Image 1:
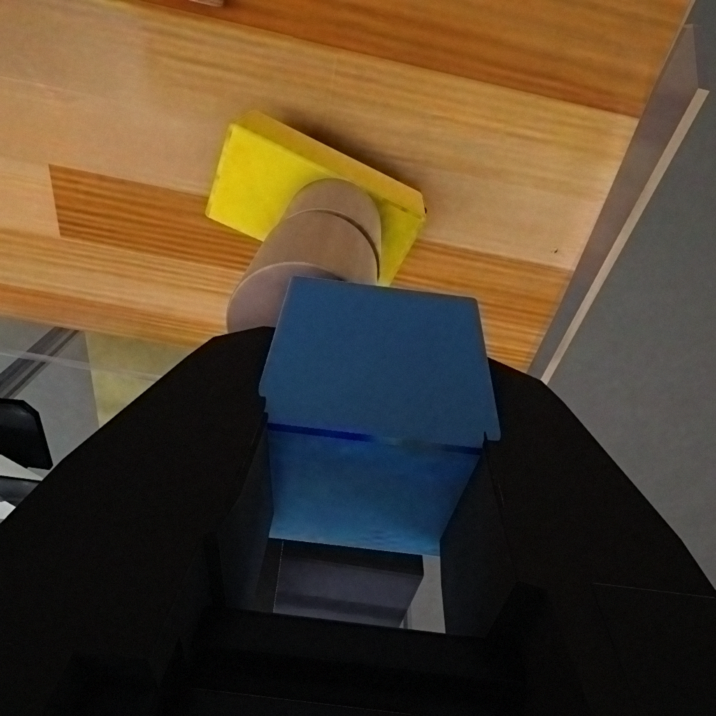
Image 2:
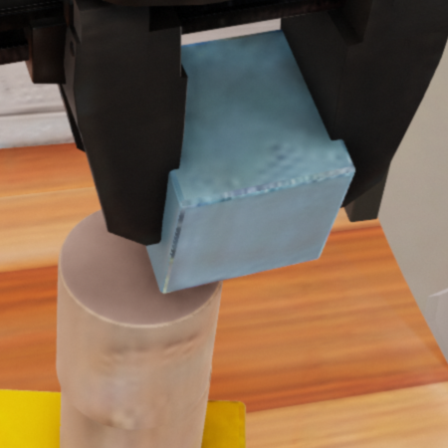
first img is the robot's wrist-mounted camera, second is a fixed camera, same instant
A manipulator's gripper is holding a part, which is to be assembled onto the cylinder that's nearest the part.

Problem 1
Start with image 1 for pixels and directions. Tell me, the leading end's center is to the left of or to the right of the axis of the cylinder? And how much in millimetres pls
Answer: 13.7 mm right
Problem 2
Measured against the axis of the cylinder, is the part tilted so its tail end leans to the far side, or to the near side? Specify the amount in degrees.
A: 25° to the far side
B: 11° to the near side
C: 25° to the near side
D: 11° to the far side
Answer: D
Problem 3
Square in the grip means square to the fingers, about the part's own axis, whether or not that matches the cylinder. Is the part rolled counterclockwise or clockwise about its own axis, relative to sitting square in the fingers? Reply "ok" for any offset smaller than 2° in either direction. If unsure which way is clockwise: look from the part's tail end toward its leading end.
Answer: ok
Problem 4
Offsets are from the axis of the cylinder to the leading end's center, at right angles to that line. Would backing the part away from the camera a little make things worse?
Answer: No
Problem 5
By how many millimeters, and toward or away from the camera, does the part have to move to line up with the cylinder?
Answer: 3.3 mm away from the camera.
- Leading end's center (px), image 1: (373, 353)
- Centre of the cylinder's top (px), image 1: (300, 333)
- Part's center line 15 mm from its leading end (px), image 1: (367, 421)
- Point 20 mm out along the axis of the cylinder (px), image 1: (282, 398)
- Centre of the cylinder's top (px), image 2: (141, 260)
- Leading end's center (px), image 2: (216, 205)
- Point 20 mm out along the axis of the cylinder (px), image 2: (148, 180)
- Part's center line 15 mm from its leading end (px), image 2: (227, 157)
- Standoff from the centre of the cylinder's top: 8.0 mm
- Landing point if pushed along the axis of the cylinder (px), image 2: (212, 235)
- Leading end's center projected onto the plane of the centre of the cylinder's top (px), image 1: (373, 330)
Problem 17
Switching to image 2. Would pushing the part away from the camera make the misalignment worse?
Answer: Yes
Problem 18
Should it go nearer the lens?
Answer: Yes
